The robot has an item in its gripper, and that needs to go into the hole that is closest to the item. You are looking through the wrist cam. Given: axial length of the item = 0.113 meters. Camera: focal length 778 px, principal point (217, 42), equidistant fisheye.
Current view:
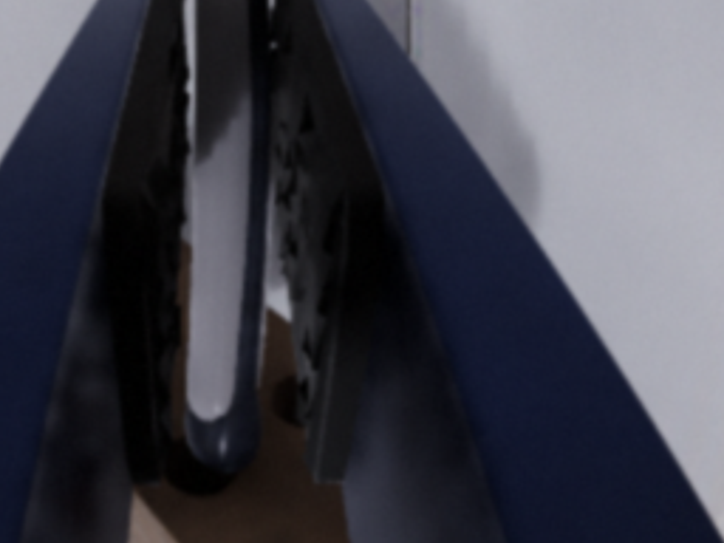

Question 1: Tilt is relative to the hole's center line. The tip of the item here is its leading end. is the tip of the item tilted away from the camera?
no
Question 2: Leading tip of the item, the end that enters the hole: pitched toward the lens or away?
Toward the lens
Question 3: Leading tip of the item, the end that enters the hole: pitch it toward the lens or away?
Away
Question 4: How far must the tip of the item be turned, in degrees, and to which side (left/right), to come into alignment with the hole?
8 degrees, right
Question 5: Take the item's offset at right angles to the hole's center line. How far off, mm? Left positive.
-3.5 mm
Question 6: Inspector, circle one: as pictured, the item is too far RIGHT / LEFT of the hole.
Right
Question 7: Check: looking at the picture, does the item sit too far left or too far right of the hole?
Too far right
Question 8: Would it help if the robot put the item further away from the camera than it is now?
Yes
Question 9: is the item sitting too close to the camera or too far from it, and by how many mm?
too close to the camera, 0.9 mm
